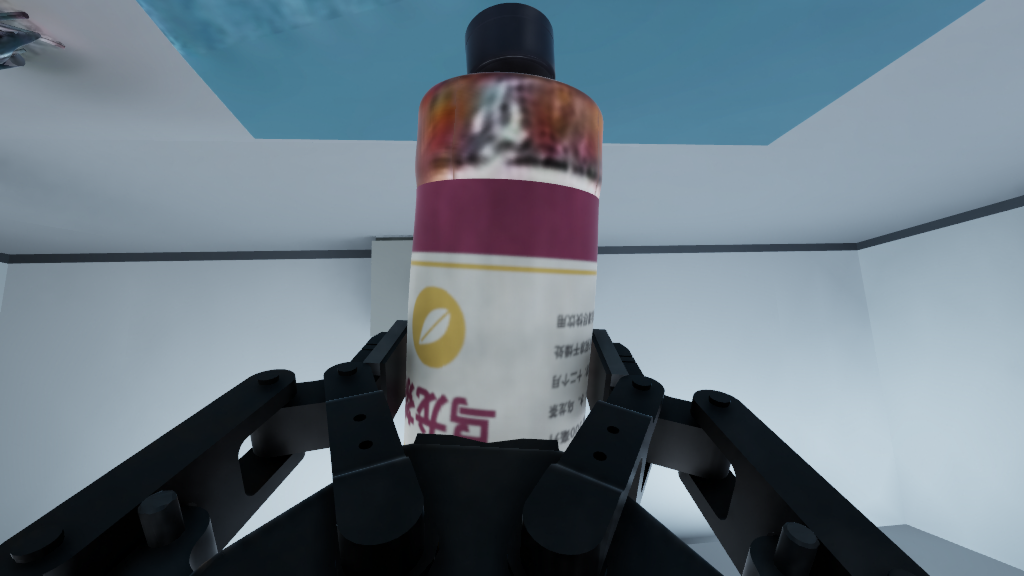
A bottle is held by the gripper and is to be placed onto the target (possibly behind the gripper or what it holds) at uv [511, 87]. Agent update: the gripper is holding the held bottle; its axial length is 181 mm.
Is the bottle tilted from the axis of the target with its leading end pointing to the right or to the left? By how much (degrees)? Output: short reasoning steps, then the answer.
Leading end at (511, 108)
50 mm back along its center line: (503, 251)
If it were straight, that would be at (517, 247)
The difference has a component of 14.7 px to the left
At about 2.91 px/mm, that's 14.7 / 2.91 = 5.1 mm
Its back end leans asin(5.1 / 50) = 6° that way, so its leading end points to the right
Answer: right, 6 degrees

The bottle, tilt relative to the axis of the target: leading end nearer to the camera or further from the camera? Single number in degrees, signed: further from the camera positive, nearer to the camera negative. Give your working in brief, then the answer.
If it were straight, the bottle would be seen about 57° from end-on
It's seen about 69° from end-on
Its back end leans 69 - 57 = 12° further from the camera, so its leading end points nearer to the camera
Answer: -12

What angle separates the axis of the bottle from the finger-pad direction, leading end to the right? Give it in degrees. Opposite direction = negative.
1

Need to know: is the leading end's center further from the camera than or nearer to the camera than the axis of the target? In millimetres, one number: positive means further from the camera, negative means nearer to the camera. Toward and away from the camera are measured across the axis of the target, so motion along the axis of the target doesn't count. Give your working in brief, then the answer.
Leading end at (511, 108), target at (511, 87)
Gap along the axis ≈ 5.8 mm
Pushed straight on, it lands at (510, 93)
Its miss has a component of 5.5 px further from the camera
Scale that way ≈ 1.84 px/mm
Offset = 5.5 / 1.84 = 3.0 mm
Answer: 3.0

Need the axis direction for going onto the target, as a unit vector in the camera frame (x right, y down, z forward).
[-0.04, -0.99, 0.16]

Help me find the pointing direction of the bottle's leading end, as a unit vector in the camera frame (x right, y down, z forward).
[0.06, -1.00, -0.06]

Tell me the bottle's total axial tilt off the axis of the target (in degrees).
13 degrees
